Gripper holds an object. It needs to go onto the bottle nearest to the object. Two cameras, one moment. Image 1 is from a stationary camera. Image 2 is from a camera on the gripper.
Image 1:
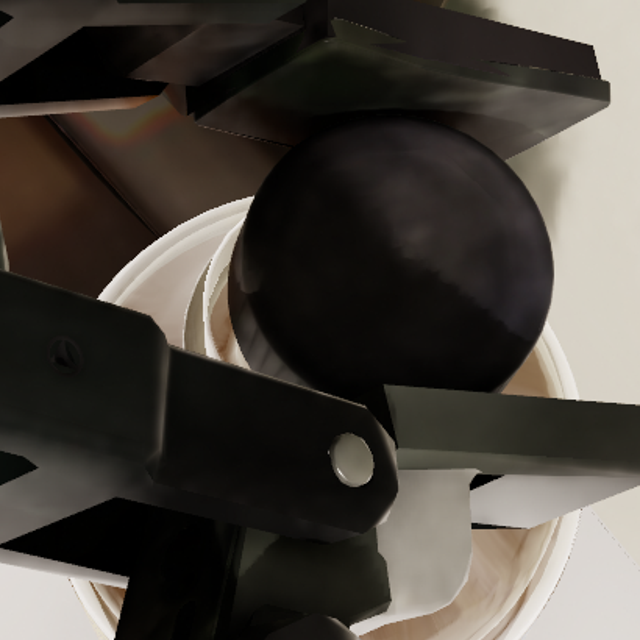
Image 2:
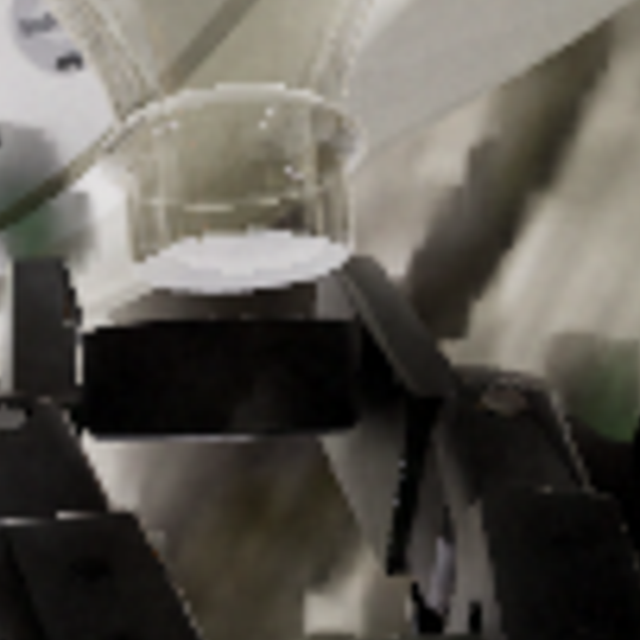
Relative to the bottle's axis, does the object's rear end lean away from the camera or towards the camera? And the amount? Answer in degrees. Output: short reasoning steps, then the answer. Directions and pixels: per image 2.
If it were straight, the object would be seen about 78° from end-on
It's seen about 85° from end-on
Its rear end leans 85 - 78 = 7° away from the camera, so its leading end points towards the camera
So: away, 7°

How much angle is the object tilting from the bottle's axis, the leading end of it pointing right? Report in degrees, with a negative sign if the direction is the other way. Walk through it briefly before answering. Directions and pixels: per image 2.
Leading end at [218, 329]
10 mm back along its center line: [220, 422]
If it were straight, that would be at [224, 421]
The difference has a component of 4.2 px left
At about 9.26 px/mm, that's 4.2 / 9.26 = 0.5 mm
Its rear end leans asin(0.5 / 10) = 3° that way, so its leading end points right
So: 3

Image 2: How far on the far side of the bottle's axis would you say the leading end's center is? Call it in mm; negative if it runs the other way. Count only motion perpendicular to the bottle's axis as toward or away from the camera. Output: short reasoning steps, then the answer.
Image 2: leading end at [218, 329], bottle at [242, 264]
Image 1: leading end at [380, 296], bottle at [324, 299]
Let g be the gap along the axis, d the offset away from image 2's camera, and s the offset to the right in image 2
s ≈ -3.1 mm
In image 2 it looks 6.7 mm out along the axis: 0.97 g + 0.25 d = 6.7
In image 1 it looks 5.5 mm across the axis (right is positive): 0.93 d - 0.37 s = 5.5
Solving: g = 5.7 mm, d = 4.7 mm
So: 4.7
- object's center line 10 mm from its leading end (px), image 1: [398, 264]
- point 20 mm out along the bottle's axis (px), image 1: [328, 231]
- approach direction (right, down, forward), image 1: [-0.03, 0.25, 0.97]
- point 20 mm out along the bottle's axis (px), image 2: [256, 452]
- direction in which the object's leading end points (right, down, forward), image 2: [-0.02, -0.99, 0.17]
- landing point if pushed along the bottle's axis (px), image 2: [214, 277]
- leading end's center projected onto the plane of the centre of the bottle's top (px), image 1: [378, 314]

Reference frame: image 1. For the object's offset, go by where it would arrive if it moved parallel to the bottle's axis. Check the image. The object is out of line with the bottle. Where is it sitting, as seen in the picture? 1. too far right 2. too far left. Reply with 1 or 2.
1
